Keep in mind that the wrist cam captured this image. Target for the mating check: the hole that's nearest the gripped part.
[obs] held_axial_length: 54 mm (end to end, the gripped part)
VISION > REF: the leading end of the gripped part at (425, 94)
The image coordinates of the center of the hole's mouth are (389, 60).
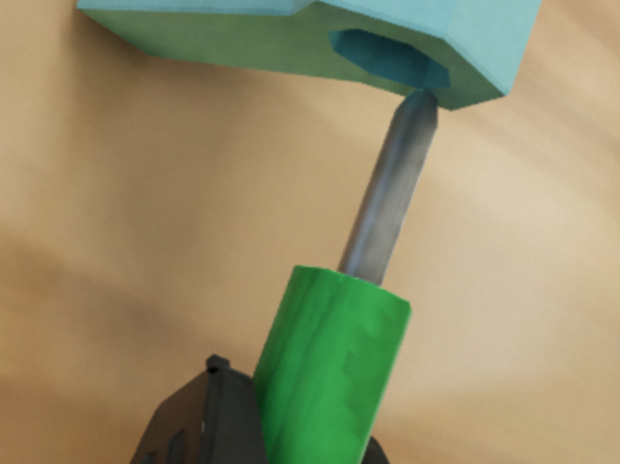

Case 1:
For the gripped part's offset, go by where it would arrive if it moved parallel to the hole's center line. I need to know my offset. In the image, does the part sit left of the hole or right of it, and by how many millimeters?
Right of it, 5.0 mm
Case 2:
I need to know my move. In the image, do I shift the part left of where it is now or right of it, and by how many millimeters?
Left of it, 5.0 mm
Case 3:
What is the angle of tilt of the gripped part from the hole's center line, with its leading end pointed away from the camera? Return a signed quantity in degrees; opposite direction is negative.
+2
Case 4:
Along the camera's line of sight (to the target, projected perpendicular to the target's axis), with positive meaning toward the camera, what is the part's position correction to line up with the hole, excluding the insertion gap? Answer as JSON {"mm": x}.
{"mm": 5.2}
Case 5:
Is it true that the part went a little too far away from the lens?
Yes
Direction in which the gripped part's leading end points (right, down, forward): [0.32, -0.91, 0.27]
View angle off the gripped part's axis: 71°
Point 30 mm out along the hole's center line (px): (291, 322)
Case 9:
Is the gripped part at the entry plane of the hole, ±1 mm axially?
Yes
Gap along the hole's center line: 0.6 mm
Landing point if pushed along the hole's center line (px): (427, 89)
